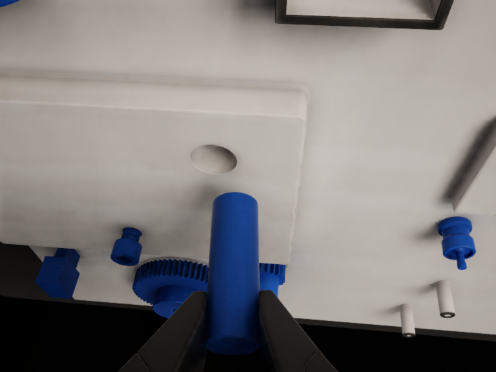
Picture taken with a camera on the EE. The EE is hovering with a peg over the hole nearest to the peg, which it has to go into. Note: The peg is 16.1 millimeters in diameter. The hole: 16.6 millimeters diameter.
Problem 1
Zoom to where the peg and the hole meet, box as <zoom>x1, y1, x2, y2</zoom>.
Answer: <zoom>80, 80, 350, 350</zoom>
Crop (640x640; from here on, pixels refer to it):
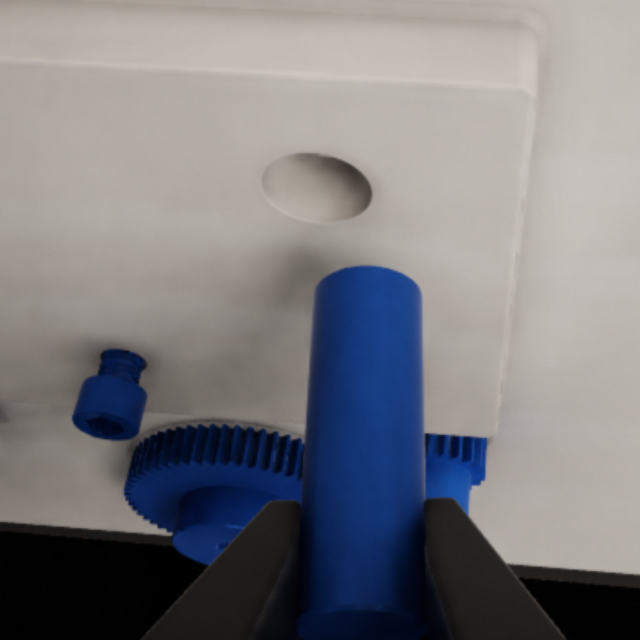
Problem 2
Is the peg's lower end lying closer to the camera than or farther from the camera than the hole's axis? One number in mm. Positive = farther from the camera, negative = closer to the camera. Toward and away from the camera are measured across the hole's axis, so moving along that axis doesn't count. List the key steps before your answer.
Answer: Leading end at (367, 295), hole at (316, 190)
Gap along the axis ≈ 15.0 mm
Pushed straight in, it lands at (378, 215)
Its miss has a component of 16.0 px farther from the camera
Scale that way ≈ 3.94 px/mm
Offset = 16.0 / 3.94 = 4.1 mm
=> 4.1
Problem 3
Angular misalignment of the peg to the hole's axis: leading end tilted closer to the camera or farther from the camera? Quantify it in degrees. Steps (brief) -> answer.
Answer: If it were straight, the peg would be seen about 57° from end-on
It's seen about 55° from end-on
Its rear end leans 57 - 55 = 2° closer to the camera, so its leading end points farther from the camera
=> 2° farther
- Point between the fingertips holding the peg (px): (372, 517)
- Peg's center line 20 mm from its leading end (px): (365, 415)
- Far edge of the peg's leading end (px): (362, 326)
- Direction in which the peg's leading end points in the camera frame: [0.00, -0.79, 0.61]
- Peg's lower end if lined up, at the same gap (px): (302, 270)
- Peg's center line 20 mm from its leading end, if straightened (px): (352, 417)
